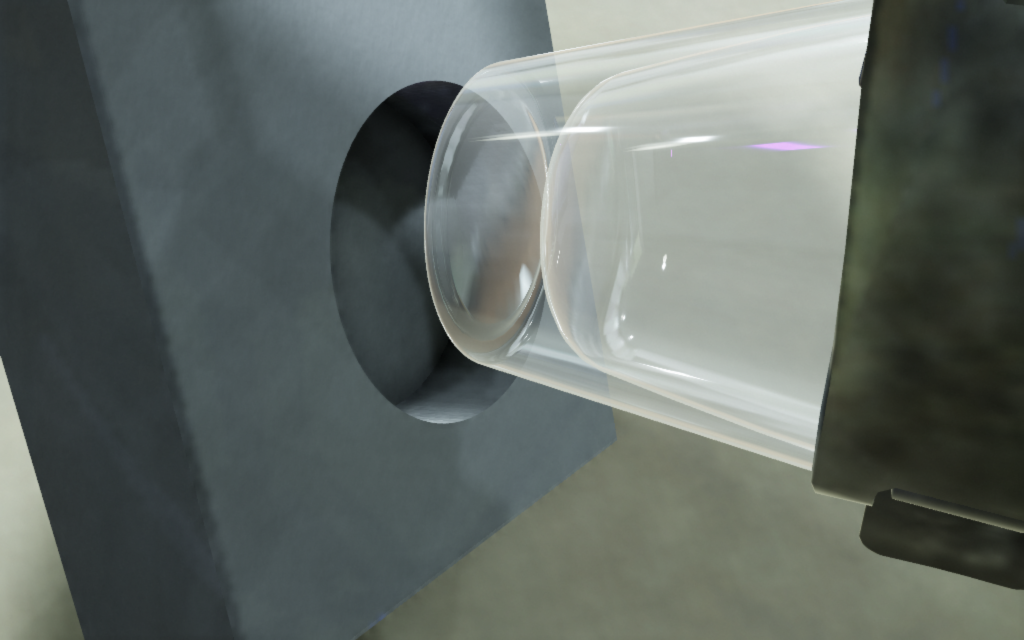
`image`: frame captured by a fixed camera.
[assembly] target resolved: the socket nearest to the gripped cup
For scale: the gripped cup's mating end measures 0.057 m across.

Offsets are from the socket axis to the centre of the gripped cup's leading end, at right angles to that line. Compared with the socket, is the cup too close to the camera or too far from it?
Too far

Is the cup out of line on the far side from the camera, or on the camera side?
On the far side from the camera, 1 mm.

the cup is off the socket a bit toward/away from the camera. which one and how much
away, 1 mm

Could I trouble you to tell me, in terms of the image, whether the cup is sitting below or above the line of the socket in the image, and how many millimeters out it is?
Above, 6 mm

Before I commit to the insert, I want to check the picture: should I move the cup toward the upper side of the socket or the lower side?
Move it toward the lower side in the picture.

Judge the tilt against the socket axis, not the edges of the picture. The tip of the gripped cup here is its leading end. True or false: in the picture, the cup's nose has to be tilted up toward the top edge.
False

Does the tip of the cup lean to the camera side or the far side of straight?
It leans to the camera side, by 10°.

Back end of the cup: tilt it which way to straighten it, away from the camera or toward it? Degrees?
Toward the camera, 10°

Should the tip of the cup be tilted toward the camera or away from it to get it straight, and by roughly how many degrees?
Away from the camera, 10°
